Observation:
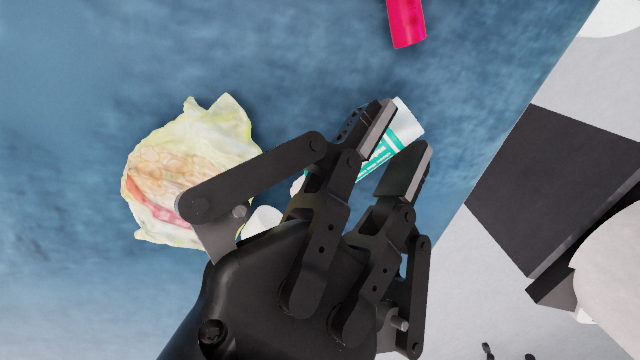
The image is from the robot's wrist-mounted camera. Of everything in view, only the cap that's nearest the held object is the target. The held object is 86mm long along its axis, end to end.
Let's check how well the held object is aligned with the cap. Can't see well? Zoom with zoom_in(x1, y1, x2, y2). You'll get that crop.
zoom_in(220, 170, 320, 270)
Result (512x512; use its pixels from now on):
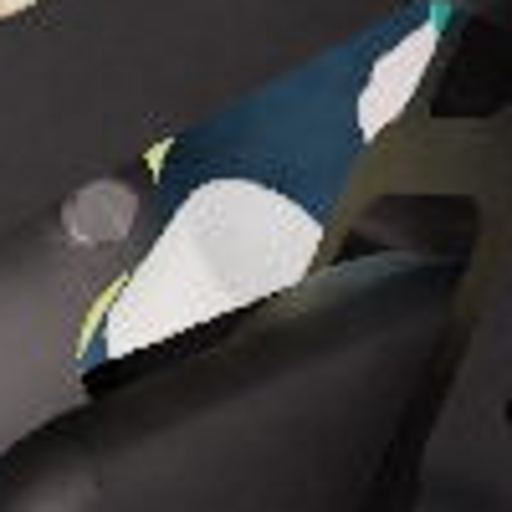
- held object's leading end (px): (408, 148)
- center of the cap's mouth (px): (269, 248)
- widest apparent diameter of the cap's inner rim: 162 px
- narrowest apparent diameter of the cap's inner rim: 96 px
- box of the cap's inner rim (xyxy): [196, 188, 338, 312]
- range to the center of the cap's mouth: 19.9 cm
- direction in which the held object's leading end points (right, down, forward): [-0.75, 0.57, 0.33]
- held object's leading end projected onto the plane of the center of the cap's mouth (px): (295, 287)
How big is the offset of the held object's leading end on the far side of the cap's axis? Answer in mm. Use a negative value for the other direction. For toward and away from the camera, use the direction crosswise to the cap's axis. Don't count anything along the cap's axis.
-3.4
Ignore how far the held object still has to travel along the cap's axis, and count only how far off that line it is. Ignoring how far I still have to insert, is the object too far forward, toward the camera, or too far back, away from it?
It's too far forward.
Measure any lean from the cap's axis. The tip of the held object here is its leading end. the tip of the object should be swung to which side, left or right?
right
